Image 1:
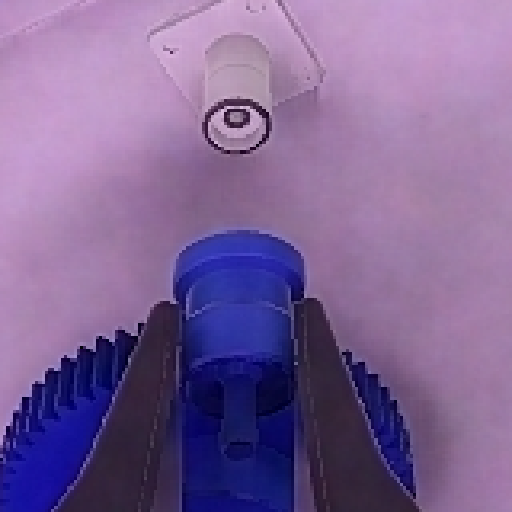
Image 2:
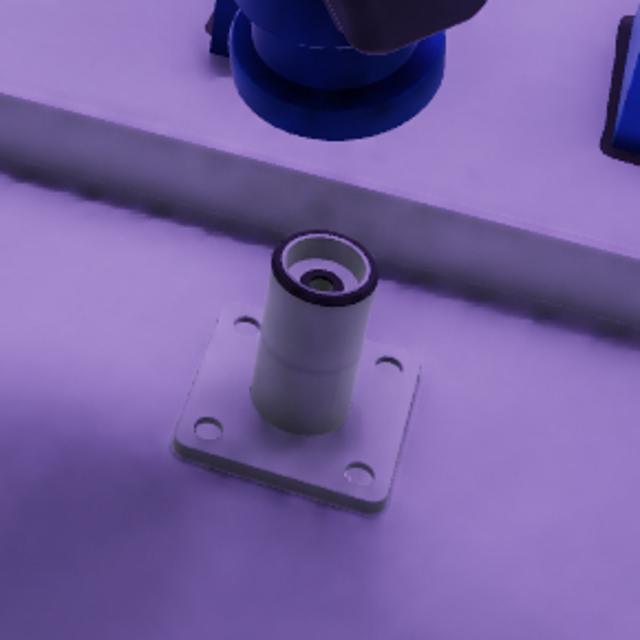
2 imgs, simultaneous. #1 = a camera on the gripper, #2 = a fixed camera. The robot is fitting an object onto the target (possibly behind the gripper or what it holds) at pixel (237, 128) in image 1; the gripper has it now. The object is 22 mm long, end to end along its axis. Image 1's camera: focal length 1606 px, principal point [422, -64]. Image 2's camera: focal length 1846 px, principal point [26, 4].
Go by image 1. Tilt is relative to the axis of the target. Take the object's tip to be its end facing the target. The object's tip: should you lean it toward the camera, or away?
away
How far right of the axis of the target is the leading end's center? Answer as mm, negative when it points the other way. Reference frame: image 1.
0.3
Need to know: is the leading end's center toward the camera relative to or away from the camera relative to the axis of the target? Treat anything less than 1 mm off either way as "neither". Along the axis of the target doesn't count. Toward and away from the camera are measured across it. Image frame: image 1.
away
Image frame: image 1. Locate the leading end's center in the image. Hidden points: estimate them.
[239, 267]
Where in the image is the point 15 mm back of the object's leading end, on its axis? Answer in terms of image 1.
[239, 387]
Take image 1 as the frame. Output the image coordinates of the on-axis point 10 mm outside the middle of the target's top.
[236, 178]
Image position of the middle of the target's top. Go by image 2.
[325, 263]
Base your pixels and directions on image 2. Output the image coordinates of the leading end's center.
[337, 65]
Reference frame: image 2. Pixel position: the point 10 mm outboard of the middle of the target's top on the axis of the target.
[344, 165]
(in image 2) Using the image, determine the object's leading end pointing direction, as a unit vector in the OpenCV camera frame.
[0.15, 0.69, 0.70]
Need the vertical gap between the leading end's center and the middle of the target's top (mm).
21.3
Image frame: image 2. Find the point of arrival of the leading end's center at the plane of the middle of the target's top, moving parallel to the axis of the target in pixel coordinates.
[297, 286]
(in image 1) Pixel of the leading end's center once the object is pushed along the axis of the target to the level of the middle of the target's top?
[239, 152]
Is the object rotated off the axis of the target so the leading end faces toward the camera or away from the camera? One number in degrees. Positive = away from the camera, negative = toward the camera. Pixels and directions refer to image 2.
13
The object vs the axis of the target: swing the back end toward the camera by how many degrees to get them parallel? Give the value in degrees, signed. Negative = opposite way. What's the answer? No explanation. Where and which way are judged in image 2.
-13
